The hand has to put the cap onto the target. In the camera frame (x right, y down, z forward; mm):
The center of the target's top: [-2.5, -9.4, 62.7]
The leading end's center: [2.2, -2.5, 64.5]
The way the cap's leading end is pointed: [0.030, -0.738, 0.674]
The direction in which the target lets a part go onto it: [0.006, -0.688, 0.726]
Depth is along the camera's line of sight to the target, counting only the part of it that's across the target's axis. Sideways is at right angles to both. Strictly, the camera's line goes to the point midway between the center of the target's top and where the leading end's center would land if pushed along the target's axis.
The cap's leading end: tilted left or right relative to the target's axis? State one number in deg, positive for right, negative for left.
1

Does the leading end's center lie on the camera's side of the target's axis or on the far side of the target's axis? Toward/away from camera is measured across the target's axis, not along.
Far side

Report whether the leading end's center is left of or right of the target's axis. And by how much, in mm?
Right, 5 mm

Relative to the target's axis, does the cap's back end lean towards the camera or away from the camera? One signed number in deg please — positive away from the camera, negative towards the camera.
4
